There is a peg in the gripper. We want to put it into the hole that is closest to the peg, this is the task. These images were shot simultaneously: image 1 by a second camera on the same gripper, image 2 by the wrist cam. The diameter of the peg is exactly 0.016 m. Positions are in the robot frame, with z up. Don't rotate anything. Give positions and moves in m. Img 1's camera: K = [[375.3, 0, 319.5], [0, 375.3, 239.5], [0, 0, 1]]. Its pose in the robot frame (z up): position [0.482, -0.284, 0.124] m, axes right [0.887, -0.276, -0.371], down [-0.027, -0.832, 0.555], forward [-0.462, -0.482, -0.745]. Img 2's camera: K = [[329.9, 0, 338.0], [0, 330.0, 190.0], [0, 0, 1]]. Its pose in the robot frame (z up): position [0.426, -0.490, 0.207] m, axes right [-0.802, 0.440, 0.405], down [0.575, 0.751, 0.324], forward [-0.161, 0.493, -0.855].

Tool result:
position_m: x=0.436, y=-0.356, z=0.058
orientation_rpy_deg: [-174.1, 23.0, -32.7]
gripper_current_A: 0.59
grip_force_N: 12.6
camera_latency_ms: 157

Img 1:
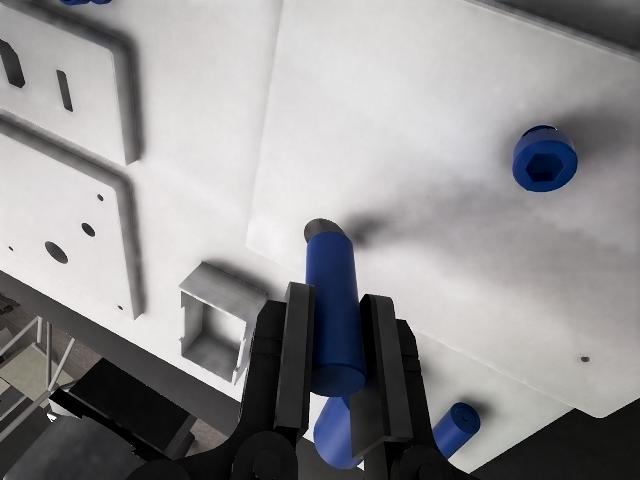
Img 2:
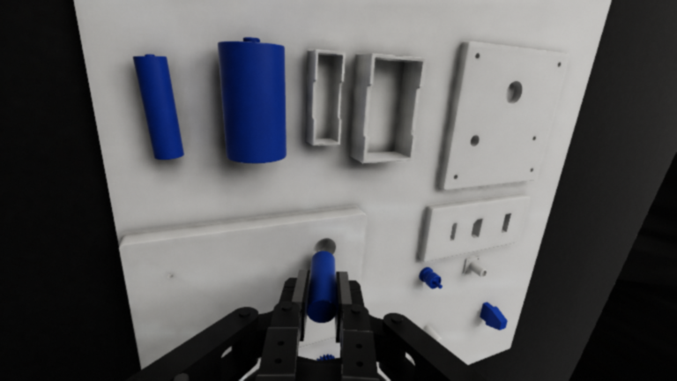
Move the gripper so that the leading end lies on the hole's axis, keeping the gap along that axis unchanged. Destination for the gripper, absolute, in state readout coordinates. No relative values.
x=0.431, y=-0.357, z=0.058

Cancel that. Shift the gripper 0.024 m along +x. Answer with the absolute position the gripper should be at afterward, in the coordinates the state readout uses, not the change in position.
x=0.460, y=-0.356, z=0.058

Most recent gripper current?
0.59 A
